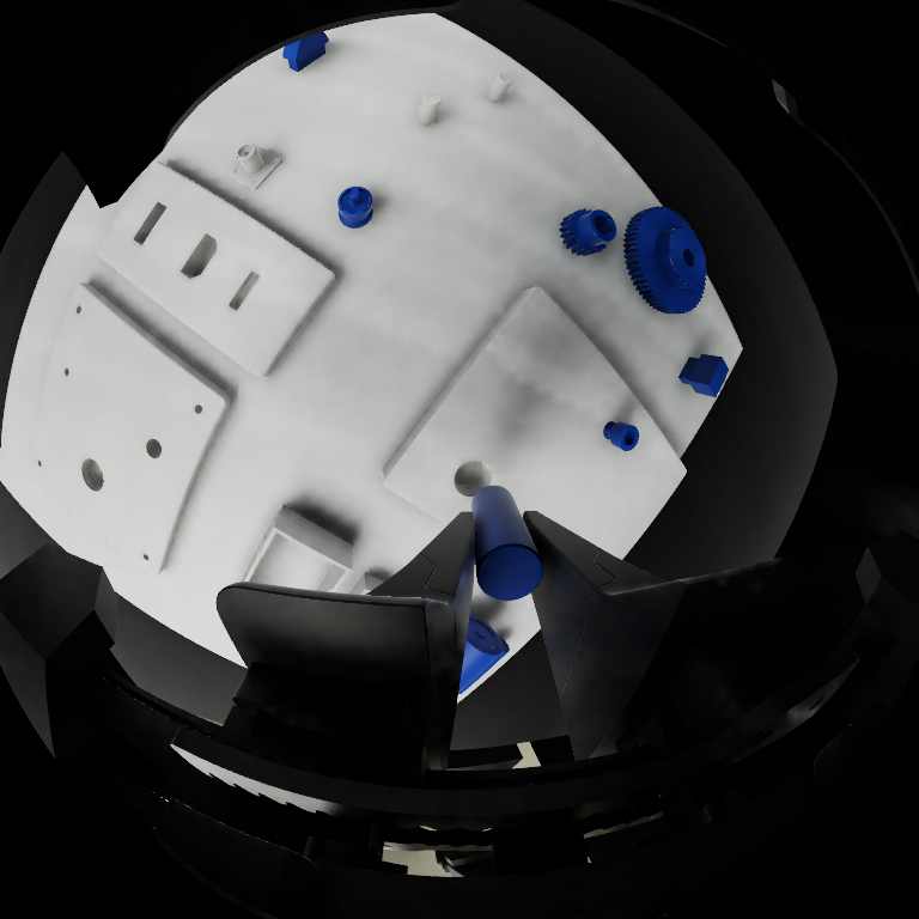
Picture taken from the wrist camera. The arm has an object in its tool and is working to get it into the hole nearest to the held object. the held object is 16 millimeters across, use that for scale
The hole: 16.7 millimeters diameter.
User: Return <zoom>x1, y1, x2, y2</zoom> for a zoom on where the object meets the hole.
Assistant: <zoom>440, 440, 630, 630</zoom>
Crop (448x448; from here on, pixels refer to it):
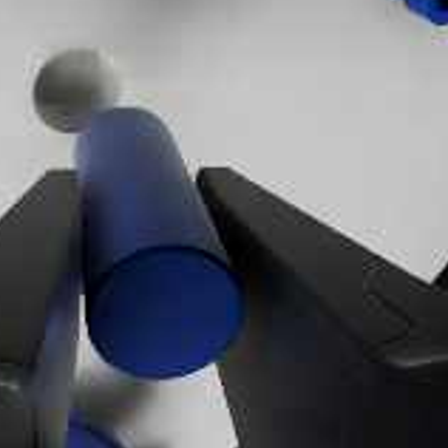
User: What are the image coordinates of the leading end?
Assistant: (124, 155)
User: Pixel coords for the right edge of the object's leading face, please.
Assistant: (176, 153)
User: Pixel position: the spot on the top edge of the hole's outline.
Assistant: (79, 46)
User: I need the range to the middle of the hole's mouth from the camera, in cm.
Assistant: 14.9 cm
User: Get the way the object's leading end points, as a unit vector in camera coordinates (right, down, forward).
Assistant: [0.01, -0.20, 0.98]
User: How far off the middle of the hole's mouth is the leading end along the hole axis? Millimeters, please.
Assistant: 25.0 mm
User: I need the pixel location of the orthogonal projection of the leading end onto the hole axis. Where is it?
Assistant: (125, 150)
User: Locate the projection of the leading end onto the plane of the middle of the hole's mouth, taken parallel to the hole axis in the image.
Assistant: (78, 95)
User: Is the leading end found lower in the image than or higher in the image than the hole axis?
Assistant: lower
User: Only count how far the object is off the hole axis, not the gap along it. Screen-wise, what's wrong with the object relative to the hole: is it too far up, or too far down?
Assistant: It's too far down on the screen.
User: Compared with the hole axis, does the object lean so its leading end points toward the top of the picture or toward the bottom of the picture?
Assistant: down
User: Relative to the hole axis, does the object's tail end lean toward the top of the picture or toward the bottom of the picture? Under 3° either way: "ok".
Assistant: up
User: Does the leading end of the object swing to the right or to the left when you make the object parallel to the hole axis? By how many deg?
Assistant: left, 15°
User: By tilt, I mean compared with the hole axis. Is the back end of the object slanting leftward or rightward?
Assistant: It slants leftward.
